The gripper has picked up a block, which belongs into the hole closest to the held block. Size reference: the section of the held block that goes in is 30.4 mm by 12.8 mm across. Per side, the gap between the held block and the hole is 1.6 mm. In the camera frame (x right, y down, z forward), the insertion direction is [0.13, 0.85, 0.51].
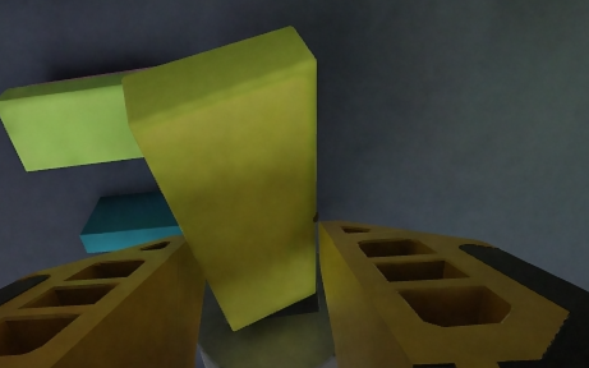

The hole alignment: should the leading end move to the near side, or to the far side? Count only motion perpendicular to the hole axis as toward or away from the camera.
Far side
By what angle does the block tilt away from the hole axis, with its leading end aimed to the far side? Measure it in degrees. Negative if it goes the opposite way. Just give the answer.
19
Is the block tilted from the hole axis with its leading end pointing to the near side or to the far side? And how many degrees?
Far side, 19 deg
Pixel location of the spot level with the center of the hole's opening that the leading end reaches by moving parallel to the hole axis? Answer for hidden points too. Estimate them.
(272, 310)
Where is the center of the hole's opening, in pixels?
(272, 300)
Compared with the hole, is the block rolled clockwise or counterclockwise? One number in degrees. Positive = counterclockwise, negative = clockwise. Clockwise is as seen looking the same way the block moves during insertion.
18
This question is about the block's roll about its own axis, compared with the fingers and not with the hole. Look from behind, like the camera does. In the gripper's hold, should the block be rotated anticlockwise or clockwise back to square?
It should be rotated clockwise by 20 degrees.
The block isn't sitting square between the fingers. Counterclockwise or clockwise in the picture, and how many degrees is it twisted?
Counterclockwise, 20°
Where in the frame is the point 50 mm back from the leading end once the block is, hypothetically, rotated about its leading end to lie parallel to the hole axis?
(249, 171)
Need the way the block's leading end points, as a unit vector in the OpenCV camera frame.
[0.11, 0.64, 0.76]
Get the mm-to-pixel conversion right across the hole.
2.8
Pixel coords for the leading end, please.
(270, 296)
